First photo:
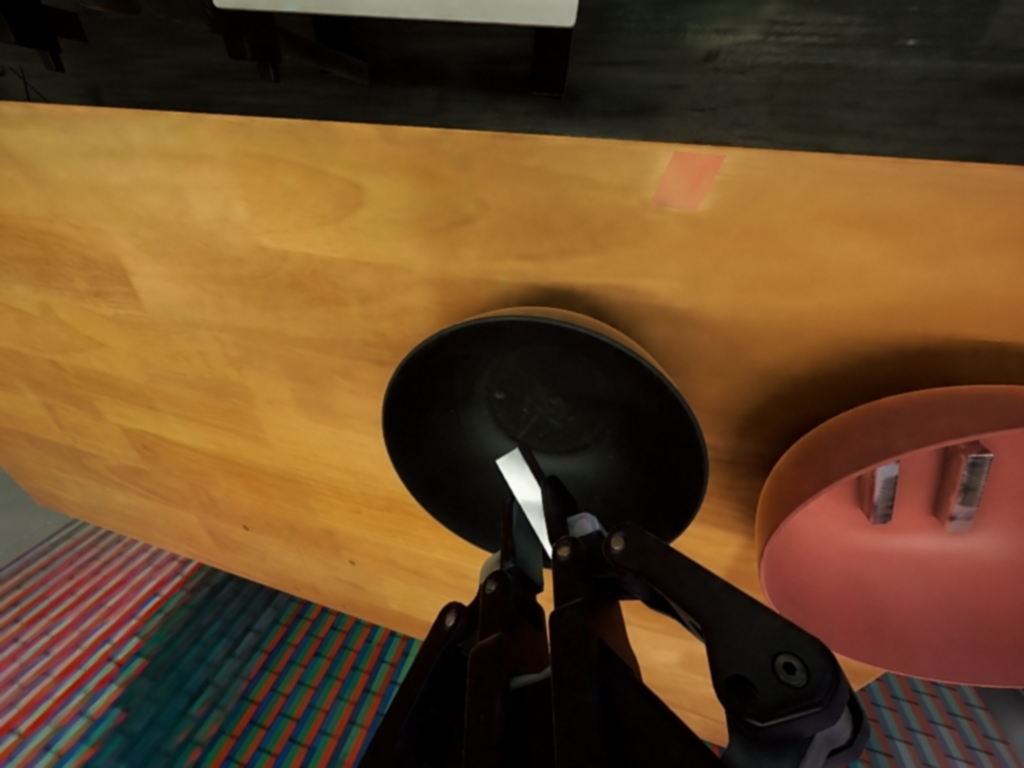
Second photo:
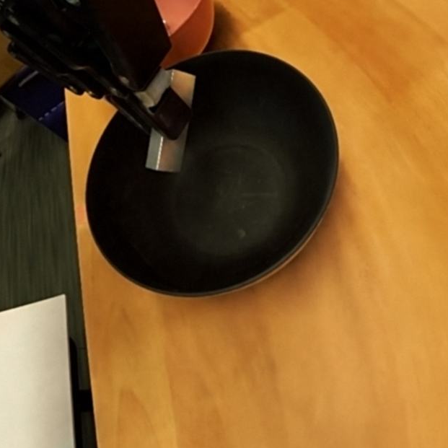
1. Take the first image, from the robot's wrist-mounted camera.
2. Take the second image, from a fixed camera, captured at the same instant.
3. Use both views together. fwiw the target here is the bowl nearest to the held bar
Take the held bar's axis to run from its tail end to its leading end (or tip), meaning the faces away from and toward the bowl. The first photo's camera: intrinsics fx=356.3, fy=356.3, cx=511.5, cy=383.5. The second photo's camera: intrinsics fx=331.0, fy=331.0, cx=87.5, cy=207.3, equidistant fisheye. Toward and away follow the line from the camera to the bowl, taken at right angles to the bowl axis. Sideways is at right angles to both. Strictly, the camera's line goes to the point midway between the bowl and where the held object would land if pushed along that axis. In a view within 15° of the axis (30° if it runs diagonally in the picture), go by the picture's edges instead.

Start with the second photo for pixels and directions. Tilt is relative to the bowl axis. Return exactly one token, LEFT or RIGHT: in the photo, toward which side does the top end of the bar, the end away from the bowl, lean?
LEFT
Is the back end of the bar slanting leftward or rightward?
It slants leftward.
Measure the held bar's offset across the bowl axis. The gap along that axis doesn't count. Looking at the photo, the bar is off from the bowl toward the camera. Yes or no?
No
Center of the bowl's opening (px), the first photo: (527, 470)
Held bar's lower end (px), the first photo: (544, 499)
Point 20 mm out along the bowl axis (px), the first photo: (518, 499)
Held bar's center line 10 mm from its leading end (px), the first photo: (541, 505)
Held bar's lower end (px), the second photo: (182, 123)
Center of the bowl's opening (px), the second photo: (194, 152)
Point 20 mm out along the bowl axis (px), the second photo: (180, 134)
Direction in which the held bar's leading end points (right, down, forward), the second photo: [0.93, 0.06, 0.36]
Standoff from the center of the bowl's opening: 13.9 mm
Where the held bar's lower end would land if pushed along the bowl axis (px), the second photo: (191, 136)
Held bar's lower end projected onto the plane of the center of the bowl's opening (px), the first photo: (549, 478)
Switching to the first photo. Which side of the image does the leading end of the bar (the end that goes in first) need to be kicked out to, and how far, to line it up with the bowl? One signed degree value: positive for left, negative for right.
6°
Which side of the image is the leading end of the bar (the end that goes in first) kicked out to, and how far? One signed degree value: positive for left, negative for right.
-6°
